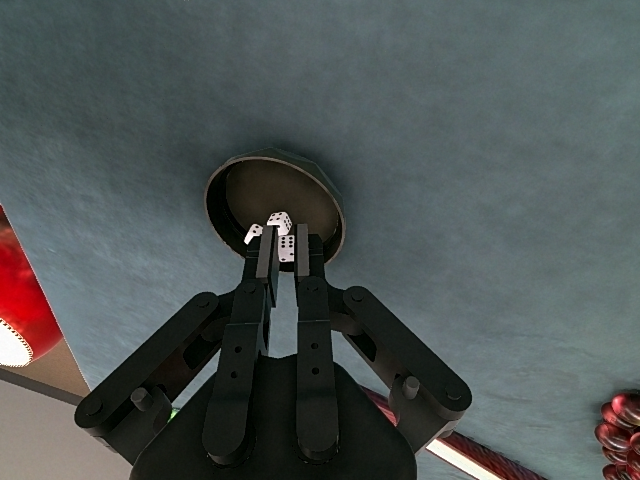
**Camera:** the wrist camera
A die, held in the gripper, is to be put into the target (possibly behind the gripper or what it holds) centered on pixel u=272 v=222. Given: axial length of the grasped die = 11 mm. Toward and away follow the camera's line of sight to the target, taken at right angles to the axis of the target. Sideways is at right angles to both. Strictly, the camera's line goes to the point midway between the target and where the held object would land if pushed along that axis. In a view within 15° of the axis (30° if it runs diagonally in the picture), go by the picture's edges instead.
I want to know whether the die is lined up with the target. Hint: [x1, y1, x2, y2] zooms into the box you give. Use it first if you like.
[120, 140, 420, 440]
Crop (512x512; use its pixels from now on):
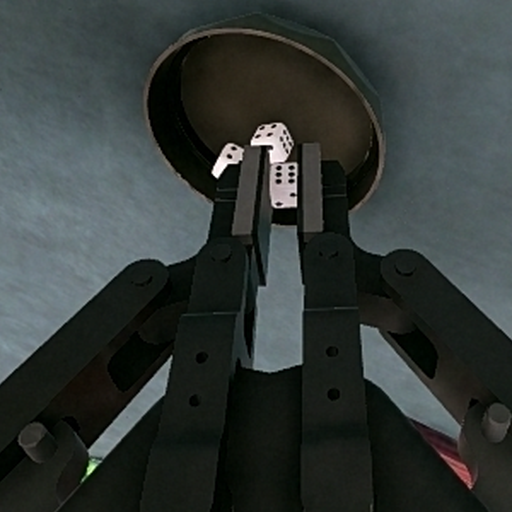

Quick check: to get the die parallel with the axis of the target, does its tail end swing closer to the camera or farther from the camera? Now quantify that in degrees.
Closer, 4 deg

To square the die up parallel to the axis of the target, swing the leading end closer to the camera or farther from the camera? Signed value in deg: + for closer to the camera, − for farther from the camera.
-4

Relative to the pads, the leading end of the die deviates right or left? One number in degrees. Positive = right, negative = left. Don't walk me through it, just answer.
0

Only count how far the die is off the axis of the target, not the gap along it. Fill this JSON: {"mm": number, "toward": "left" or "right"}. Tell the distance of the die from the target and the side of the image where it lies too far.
{"mm": 11.6, "toward": "right"}

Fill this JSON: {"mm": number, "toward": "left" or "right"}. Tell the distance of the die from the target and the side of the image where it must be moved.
{"mm": 11.6, "toward": "left"}

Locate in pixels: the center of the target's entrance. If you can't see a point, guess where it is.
(260, 141)

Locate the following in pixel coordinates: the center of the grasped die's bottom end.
(286, 171)

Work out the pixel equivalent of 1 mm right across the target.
3.0

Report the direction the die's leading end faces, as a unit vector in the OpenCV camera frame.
[-0.04, -0.79, 0.61]

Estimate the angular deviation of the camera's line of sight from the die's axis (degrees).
52 deg

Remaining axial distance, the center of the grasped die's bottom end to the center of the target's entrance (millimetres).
10.3 mm

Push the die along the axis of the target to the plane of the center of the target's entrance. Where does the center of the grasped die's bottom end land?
(295, 150)
